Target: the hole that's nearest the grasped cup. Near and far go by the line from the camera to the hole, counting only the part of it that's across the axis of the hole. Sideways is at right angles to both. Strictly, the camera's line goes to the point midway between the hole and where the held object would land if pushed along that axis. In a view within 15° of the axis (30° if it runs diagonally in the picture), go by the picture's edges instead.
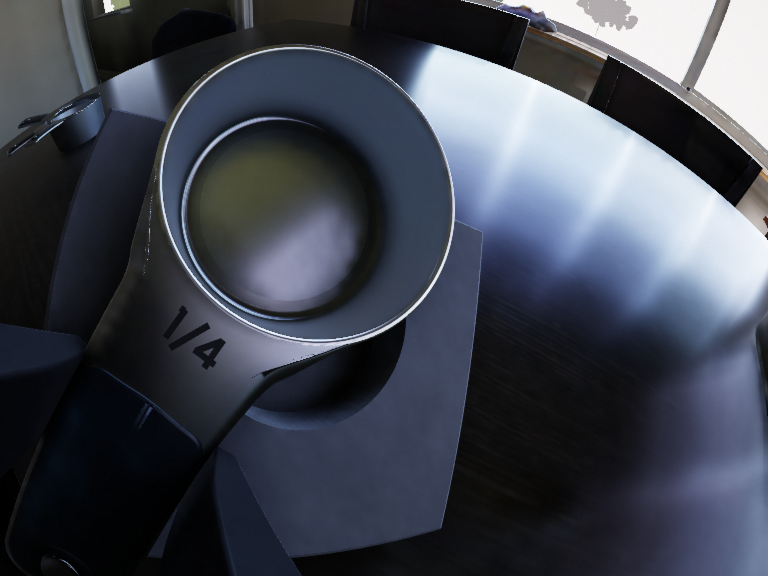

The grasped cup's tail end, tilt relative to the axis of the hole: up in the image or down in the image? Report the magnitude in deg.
down, 1°
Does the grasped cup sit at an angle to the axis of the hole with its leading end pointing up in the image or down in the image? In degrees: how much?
up, 1°
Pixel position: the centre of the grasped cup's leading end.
[288, 210]
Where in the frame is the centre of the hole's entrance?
[310, 318]
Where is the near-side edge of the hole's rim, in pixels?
[204, 369]
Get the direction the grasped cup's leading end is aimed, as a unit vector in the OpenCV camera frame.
[-0.52, 0.04, 0.85]
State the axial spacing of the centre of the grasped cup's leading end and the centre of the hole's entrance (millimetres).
2 mm
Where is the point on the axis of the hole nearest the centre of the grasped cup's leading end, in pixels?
[313, 318]
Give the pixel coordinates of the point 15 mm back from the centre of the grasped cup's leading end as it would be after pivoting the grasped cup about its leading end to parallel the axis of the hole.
[309, 191]
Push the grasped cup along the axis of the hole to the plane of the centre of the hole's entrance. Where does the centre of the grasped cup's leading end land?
[286, 213]
